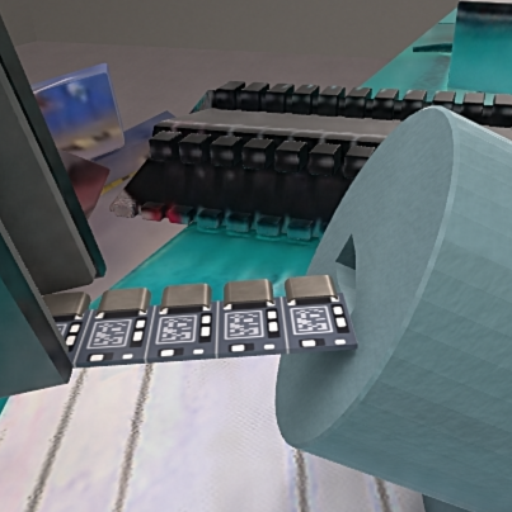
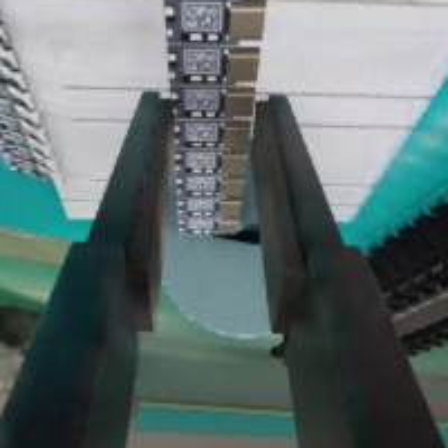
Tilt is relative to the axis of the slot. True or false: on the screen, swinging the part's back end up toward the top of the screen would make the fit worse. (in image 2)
True
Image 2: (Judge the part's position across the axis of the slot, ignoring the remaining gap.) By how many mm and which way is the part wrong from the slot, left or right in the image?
13.1 mm left
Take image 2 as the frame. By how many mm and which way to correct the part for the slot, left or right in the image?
13.1 mm right
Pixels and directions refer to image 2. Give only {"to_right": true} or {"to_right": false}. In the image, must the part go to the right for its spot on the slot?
{"to_right": true}
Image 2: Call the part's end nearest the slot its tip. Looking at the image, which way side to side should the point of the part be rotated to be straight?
Left
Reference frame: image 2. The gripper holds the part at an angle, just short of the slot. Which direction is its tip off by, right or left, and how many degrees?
Right, 5 degrees
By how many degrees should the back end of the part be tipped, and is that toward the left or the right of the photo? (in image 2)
5°, toward the right.
